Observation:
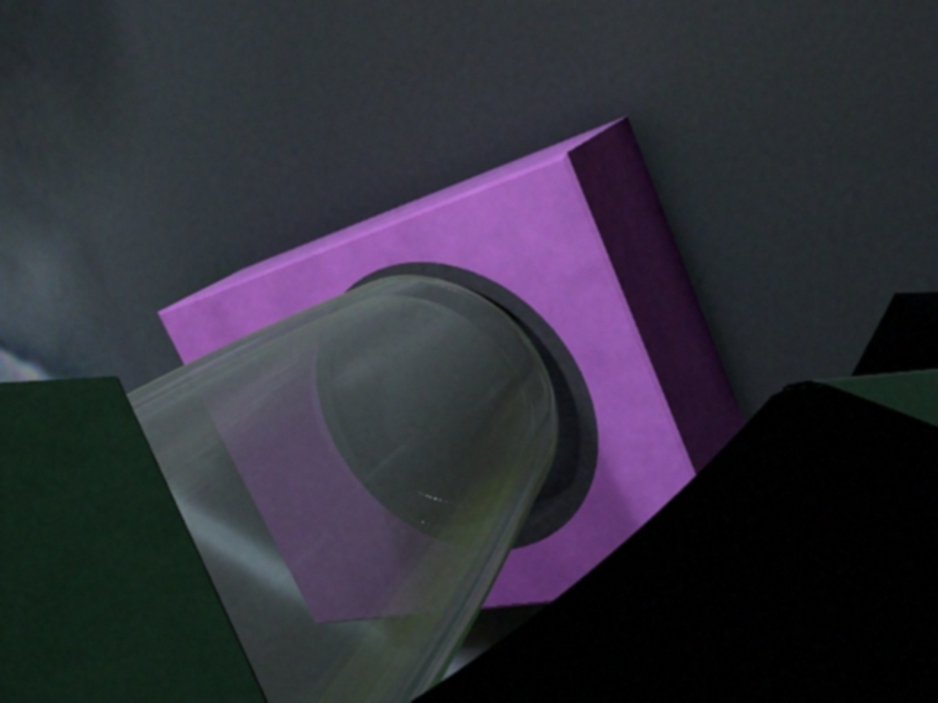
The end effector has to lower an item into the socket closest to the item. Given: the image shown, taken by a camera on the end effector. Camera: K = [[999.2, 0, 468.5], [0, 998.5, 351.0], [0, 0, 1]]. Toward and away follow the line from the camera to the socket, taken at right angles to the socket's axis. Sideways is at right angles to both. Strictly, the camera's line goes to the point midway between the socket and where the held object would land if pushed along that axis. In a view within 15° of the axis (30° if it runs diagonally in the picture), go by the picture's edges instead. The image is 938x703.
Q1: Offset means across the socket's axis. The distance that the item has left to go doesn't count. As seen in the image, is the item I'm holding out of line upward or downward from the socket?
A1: upward

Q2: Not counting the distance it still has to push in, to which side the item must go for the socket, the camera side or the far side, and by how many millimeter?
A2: To the far side, 4 mm.

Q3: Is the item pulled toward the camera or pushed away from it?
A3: pulled

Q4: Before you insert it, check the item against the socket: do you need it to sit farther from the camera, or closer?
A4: Farther
